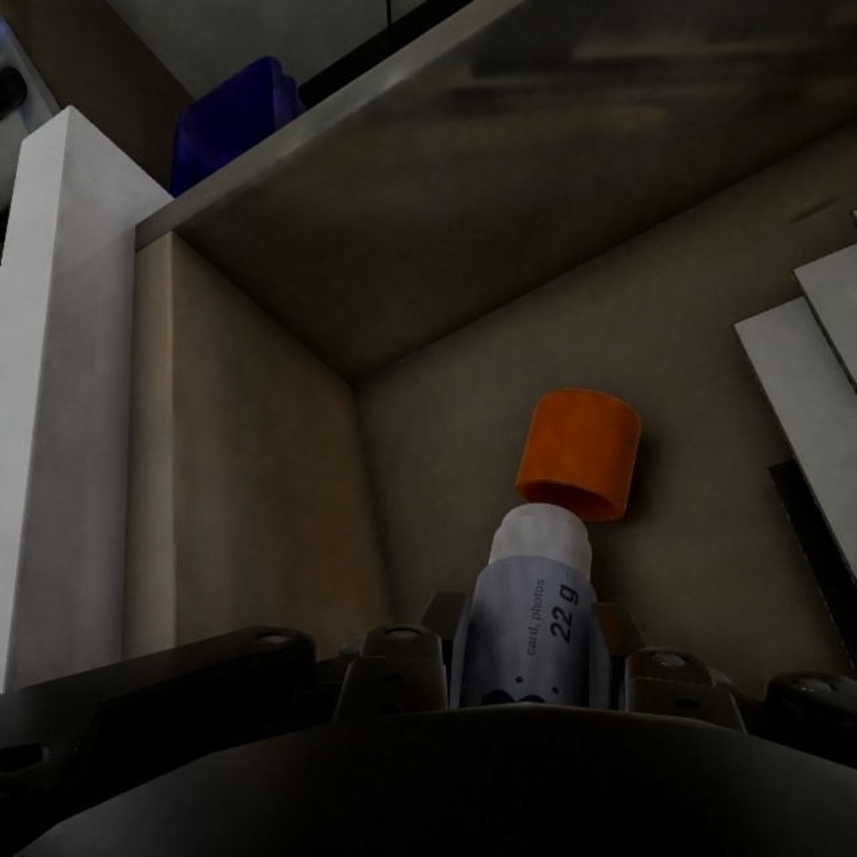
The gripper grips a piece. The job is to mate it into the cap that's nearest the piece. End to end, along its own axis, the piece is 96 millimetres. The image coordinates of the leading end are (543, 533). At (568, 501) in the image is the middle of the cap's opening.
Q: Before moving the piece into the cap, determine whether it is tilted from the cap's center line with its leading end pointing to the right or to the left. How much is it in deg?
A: left, 4°
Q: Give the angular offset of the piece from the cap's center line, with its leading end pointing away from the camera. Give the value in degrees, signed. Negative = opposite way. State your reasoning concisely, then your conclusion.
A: If it were straight, the piece would be seen about 75° from end-on
It's seen about 49° from end-on
Its tail end leans 75 - 49 = 26° nearer to the camera, so its leading end points further from the camera
Answer: 26
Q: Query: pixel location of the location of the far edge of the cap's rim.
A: (565, 515)
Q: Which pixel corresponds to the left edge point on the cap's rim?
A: (520, 490)
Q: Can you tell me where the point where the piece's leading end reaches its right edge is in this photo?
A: (587, 541)
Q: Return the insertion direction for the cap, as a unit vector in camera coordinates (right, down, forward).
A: [0.27, -0.90, 0.35]
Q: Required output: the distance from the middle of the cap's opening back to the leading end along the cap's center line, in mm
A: 9.1 mm
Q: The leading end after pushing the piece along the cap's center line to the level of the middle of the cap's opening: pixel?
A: (552, 498)
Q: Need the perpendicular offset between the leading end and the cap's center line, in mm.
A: 4.1 mm
